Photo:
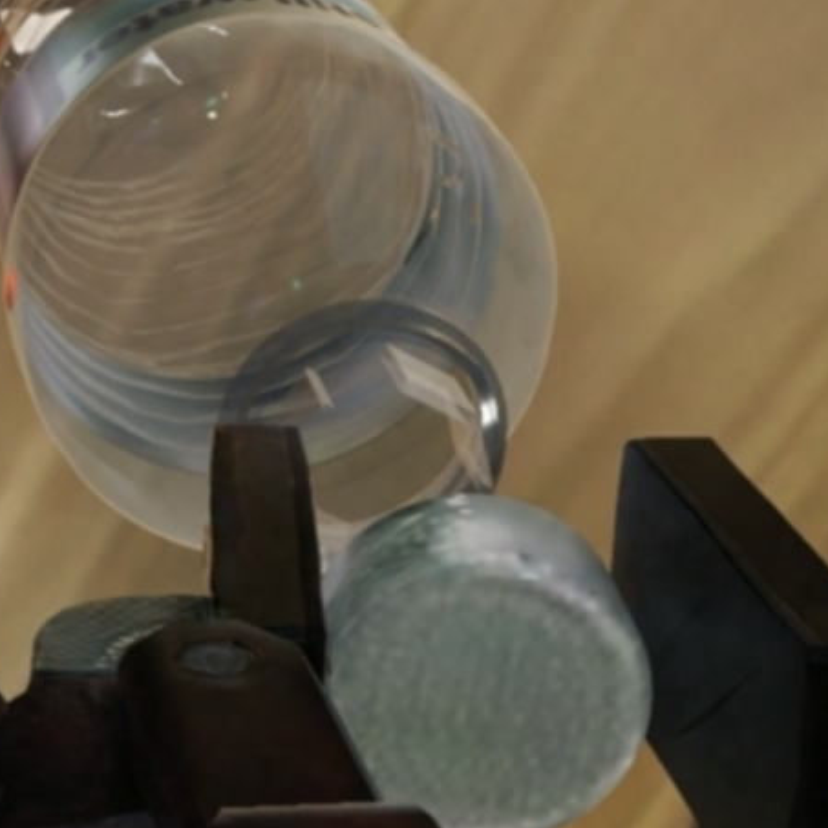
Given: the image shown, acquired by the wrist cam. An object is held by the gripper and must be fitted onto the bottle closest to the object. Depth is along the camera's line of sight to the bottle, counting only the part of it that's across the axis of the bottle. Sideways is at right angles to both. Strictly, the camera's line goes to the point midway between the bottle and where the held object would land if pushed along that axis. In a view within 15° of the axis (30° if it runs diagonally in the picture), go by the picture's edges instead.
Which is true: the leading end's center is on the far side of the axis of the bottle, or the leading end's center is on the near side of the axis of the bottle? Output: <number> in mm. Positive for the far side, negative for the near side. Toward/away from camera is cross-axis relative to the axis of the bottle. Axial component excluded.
-3.1
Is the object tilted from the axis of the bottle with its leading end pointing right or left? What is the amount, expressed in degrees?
right, 5.7°
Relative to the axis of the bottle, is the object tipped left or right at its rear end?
left
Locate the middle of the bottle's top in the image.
(385, 480)
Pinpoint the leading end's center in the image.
(462, 636)
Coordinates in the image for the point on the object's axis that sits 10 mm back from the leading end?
(486, 712)
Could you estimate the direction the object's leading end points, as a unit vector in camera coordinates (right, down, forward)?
[-0.03, -0.35, 0.94]
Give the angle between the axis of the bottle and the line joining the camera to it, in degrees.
32.2°
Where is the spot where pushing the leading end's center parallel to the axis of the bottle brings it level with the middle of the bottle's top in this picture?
(370, 457)
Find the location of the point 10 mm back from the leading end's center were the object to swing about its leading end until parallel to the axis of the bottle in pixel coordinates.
(500, 709)
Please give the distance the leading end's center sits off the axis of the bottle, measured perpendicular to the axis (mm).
3.1 mm
